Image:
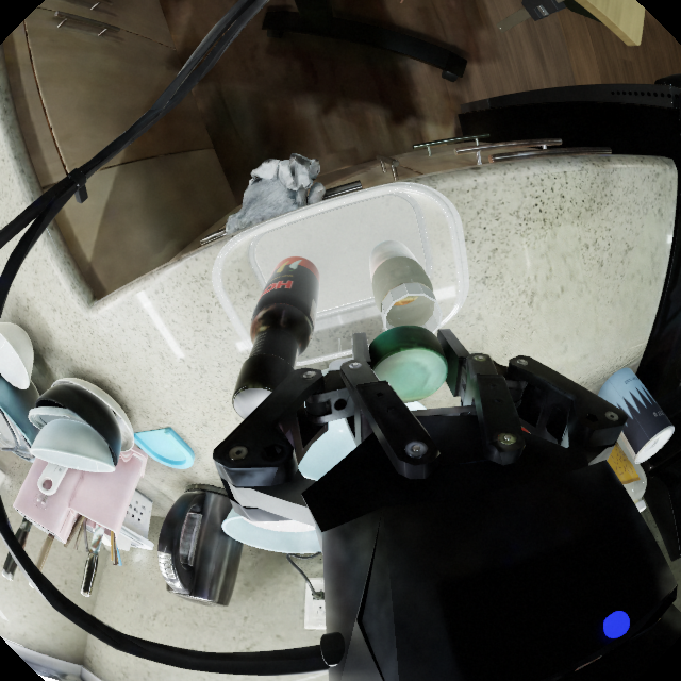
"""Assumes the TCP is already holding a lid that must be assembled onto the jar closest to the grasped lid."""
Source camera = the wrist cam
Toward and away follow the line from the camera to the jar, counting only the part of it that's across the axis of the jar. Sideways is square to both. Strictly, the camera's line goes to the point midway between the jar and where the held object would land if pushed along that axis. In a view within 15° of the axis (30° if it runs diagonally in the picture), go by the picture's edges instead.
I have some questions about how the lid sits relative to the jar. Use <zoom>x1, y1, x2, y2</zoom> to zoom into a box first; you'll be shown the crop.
<zoom>320, 230, 500, 410</zoom>
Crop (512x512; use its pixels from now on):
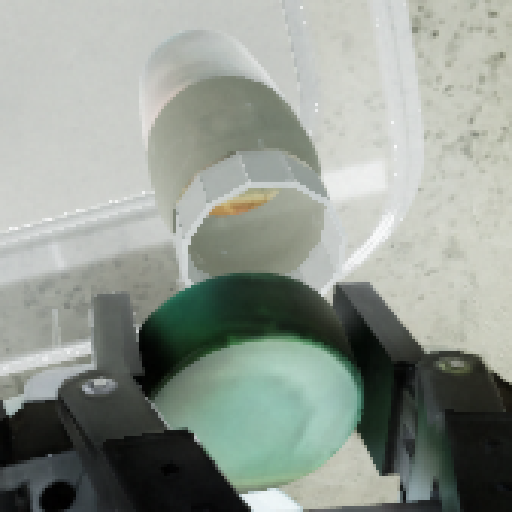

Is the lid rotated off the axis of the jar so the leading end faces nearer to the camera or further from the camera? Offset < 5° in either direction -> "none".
none

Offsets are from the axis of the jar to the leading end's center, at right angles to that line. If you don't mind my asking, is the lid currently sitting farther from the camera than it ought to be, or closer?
farther

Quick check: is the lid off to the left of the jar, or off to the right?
It's off to the left.

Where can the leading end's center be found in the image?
x=235, y=357

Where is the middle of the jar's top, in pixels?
x=265, y=256

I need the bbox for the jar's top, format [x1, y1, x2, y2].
[181, 181, 346, 325]

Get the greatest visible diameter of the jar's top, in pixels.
171

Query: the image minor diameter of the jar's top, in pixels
140

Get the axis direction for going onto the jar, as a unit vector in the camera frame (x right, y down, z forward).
[0.00, -0.59, 0.81]

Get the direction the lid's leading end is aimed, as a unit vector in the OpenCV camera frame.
[-0.01, -0.63, 0.78]

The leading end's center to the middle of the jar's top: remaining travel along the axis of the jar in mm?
27.2 mm

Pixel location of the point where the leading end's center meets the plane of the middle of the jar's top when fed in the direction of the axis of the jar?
x=215, y=278

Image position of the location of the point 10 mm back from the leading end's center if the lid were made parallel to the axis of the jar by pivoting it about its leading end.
x=244, y=392
